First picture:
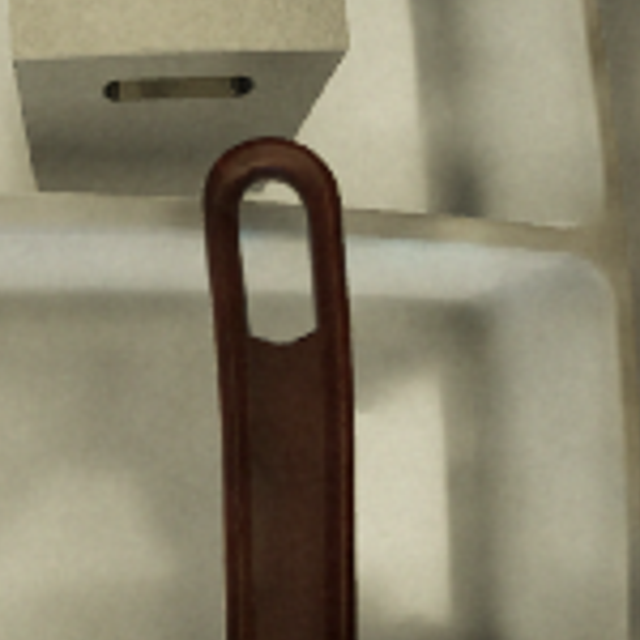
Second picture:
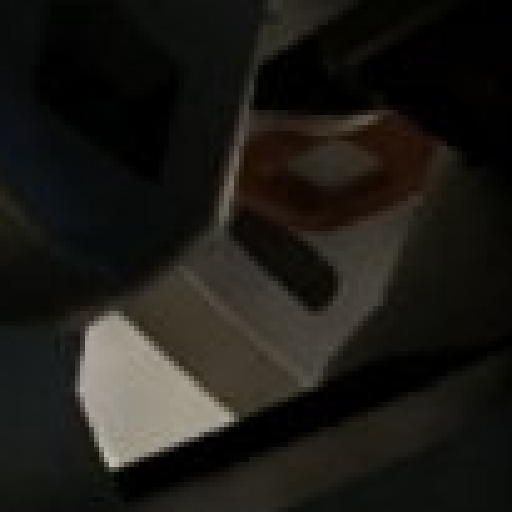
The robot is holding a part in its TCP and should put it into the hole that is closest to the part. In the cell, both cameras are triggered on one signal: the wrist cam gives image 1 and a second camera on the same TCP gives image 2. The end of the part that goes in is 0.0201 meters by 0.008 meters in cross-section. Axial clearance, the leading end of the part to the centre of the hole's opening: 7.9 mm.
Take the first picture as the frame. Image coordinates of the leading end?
[265, 138]
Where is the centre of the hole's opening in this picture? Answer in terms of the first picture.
[179, 88]
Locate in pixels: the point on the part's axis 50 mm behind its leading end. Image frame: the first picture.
[286, 487]
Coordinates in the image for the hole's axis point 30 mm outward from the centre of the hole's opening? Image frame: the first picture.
[193, 291]
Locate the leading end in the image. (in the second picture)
[260, 193]
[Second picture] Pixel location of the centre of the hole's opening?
[285, 255]
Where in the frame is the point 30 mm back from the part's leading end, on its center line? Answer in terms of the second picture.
[382, 143]
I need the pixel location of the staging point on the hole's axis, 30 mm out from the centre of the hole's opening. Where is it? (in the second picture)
[403, 215]
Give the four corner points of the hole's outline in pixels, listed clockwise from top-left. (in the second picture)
[252, 188], [346, 279], [319, 321], [222, 229]
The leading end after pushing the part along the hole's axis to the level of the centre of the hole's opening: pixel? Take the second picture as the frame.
[233, 203]
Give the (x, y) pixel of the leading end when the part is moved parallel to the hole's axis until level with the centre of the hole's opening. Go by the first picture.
[261, 86]
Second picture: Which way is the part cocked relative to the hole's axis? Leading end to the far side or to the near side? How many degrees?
Near side, 1 degree
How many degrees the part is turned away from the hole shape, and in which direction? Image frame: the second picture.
8° counterclockwise
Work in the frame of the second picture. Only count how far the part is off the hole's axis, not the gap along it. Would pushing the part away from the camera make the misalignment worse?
No
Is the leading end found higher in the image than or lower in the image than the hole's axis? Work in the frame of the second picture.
Higher
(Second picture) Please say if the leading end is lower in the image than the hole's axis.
No
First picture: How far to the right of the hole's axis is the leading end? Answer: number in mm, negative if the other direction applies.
11.7
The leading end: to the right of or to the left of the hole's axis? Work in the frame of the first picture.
Right
